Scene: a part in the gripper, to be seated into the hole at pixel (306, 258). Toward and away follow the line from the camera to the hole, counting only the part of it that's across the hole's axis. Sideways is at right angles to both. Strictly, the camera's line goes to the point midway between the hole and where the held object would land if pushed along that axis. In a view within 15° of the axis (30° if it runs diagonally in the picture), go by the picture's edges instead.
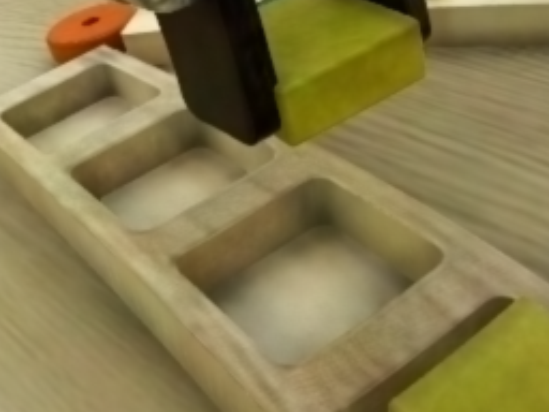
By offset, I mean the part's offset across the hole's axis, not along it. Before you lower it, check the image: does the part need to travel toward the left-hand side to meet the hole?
Yes
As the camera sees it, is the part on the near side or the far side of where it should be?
the far side
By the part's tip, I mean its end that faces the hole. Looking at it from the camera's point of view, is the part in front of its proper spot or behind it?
behind
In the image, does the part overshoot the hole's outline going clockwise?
Yes.
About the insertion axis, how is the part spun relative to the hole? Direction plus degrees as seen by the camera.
CW 6°
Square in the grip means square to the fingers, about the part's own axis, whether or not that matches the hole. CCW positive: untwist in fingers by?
+7°
